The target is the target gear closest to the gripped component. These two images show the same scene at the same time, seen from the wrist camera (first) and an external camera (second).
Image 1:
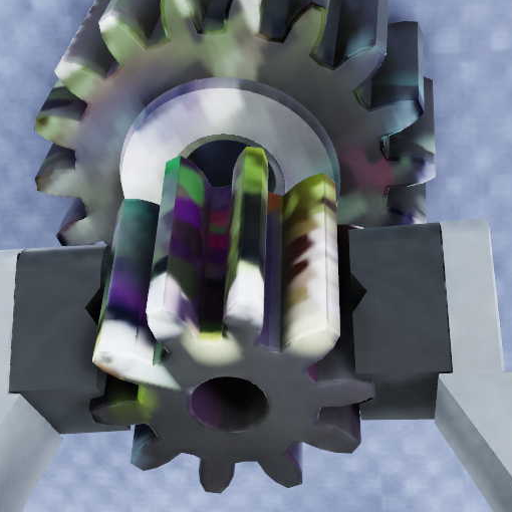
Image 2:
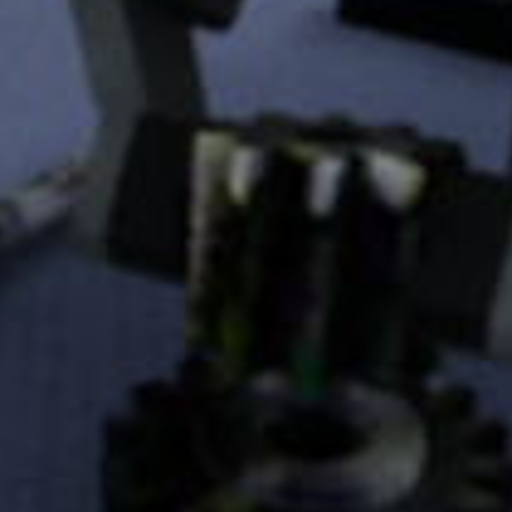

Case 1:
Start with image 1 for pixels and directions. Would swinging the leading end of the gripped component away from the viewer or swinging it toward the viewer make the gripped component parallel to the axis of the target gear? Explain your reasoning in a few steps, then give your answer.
If it were straight, the gripped component would be seen about 33° from end-on
It's seen about 41° from end-on
Its back end leans 41 - 33 = 8° away from the viewer, so its leading end points toward the viewer
Answer: Away
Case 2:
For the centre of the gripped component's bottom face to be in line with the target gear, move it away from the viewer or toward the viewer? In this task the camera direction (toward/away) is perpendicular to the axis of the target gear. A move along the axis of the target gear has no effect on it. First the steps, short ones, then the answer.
Image 1: leading end at [238, 247], target gear at [226, 186]
Image 2: leading end at [315, 346], target gear at [312, 427]
Let g be the gap along the axis, d the offset away from image 1's camera, and s the offset to the right in image 1
s ≈ 3.0 mm
In image 1 it looks 6.6 mm out along the axis: 0.51 g + 0.86 d - 0.02 s = 6.6
In image 2 it looks 9.4 mm out along the axis: 0.82 g + 0.43 d + 0.37 s = 9.4
Solving: g = 8.8 mm, d = 2.5 mm
Answer: Toward
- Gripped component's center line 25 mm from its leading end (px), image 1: [228, 405]
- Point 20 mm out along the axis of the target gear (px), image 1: [204, 275]
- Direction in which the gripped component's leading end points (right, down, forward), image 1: [0.08, -0.66, 0.75]
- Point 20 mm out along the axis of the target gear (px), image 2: [325, 276]
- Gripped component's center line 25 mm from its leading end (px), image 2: [333, 135]
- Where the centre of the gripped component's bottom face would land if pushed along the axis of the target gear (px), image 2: [310, 408]
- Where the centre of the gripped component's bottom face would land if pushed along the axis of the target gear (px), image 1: [246, 209]
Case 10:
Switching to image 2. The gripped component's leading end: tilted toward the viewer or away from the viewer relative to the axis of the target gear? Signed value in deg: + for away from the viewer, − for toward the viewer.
-9
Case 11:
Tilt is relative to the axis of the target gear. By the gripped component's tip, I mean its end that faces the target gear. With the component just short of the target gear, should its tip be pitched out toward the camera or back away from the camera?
Back away from the camera
